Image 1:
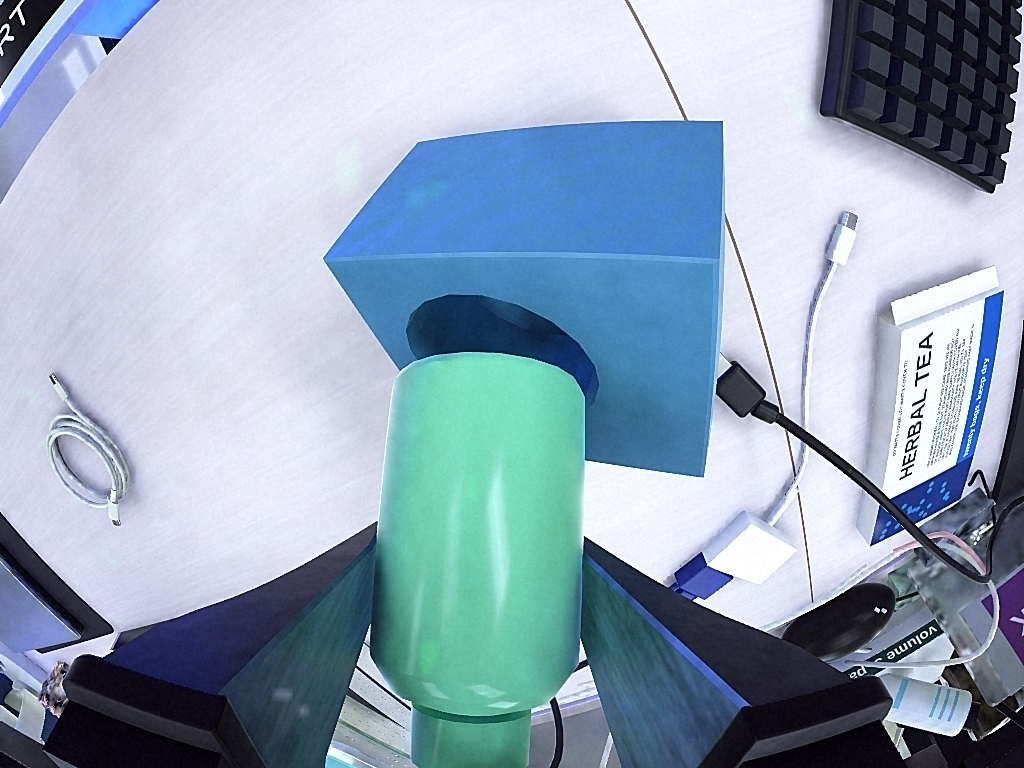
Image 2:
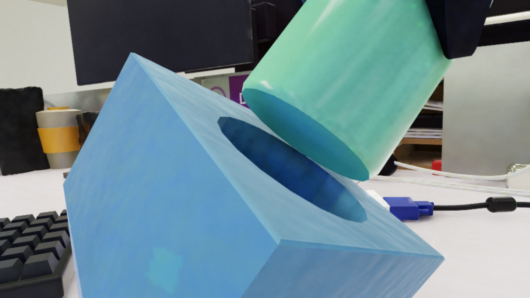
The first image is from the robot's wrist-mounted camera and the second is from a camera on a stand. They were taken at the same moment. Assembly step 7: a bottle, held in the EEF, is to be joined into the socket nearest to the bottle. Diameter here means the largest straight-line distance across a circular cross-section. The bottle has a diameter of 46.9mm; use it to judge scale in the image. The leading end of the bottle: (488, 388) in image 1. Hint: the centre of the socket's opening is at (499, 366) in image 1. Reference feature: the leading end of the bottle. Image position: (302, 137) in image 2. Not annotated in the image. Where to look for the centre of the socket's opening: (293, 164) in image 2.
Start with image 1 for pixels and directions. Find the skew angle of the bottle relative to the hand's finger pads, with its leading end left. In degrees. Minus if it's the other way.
-1

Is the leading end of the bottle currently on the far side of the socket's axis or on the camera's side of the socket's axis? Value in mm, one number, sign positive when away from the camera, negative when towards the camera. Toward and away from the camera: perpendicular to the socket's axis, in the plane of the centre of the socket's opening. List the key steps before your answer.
Image 1: leading end at (488, 388), socket at (499, 366)
Image 2: leading end at (302, 137), socket at (293, 164)
Let g be the gap along the axis, d the offset away from image 1's camera, and s the offset to the right in image 1
s ≈ -0.3 mm
In image 1 it looks 6.0 mm out along the axis: 0.85 g + 0.52 d = 6.0
In image 2 it looks -2.3 mm across the axis (right is positive): 0.93 d - 0.36 s = -2.3
Solving: g = 8.6 mm, d = -2.6 mm
So: -2.6

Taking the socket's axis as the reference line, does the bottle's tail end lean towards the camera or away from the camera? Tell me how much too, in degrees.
Away, 8°

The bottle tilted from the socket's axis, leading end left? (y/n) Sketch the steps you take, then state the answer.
Leading end at (488, 388)
50 mm back along its center line: (476, 595)
If it were straight, that would be at (410, 579)
The difference has a component of 69.6 px right
At about 4.55 px/mm, that's 69.6 / 4.55 = 15.3 mm
Its tail end leans asin(15.3 / 50) = 18° that way, so its leading end points left
So: Yes

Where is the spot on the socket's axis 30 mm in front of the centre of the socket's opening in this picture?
(457, 467)

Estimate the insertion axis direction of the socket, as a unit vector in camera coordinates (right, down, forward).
[0.31, -0.81, 0.50]

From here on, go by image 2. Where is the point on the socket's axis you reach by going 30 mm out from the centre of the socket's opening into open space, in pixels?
(350, 80)

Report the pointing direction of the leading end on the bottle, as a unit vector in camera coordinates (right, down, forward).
[-0.59, 0.80, -0.13]

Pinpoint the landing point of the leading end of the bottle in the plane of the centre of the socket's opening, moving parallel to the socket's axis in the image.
(286, 160)

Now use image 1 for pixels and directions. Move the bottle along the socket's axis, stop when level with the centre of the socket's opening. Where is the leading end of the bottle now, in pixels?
(500, 361)

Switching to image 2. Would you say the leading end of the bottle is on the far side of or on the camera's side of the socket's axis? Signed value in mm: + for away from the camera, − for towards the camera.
-1.2

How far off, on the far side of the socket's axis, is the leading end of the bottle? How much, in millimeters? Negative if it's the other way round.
-1.2

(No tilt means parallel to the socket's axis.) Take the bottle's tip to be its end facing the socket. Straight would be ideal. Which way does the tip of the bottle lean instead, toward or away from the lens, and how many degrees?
Toward the lens, 20°

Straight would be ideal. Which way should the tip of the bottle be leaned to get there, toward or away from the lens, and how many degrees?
Away from the lens, 20°
